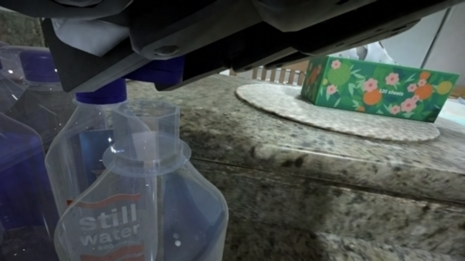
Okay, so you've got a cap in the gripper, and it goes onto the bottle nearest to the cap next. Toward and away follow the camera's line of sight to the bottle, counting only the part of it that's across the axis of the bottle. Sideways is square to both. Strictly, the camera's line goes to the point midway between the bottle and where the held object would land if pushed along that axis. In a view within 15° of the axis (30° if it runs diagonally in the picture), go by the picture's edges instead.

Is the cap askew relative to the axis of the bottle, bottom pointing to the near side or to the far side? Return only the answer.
Near side
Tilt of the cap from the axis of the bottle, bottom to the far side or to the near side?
Near side
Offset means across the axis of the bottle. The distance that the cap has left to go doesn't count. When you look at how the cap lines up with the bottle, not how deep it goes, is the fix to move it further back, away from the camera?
No
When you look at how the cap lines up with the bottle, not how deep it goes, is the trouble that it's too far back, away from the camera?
Yes
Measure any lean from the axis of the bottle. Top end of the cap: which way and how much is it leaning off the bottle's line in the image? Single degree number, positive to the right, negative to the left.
5.3°
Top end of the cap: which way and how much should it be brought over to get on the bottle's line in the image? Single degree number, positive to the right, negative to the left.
-5.3°
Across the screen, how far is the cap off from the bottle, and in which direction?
2.1 mm to the left
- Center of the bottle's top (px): (148, 107)
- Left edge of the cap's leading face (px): (93, 68)
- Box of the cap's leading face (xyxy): [92, 67, 181, 84]
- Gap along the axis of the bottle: 0.0108 m
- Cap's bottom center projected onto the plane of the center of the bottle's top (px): (142, 103)
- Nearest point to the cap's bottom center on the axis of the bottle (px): (147, 78)
